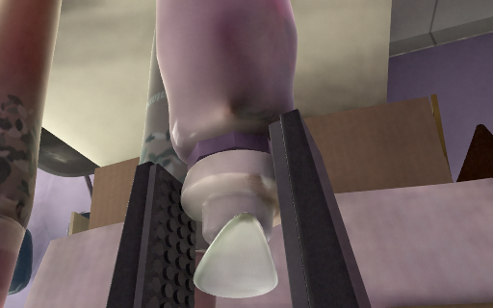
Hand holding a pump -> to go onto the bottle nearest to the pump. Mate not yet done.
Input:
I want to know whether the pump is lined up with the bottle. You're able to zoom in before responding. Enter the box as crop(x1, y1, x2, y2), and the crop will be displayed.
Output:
crop(90, 38, 360, 308)
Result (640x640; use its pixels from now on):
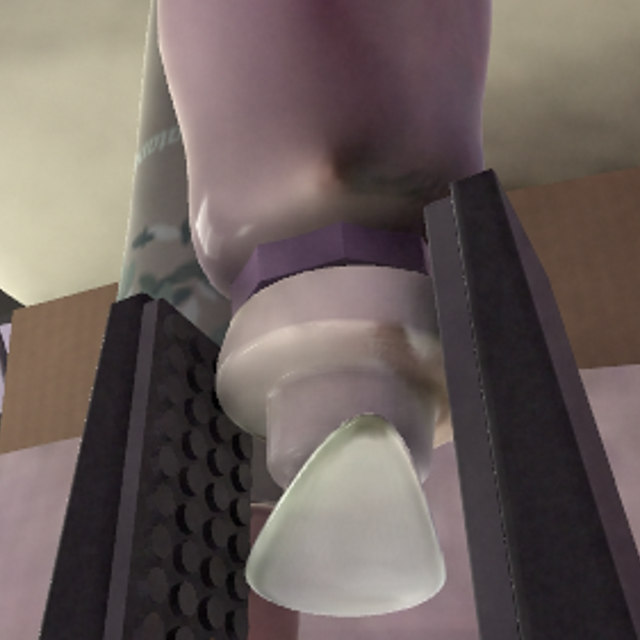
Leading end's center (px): (361,343)
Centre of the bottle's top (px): (342,315)
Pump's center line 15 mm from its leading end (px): (360,460)
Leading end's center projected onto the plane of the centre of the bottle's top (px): (357,306)

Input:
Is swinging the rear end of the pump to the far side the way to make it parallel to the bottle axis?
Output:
Yes

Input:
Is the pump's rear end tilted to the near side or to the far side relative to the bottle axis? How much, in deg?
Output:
Near side, 10 deg

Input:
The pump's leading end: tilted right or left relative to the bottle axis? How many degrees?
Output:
Right, 5 deg

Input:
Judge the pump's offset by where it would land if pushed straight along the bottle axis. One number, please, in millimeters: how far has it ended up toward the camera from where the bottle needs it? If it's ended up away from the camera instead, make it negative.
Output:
+2.1 mm
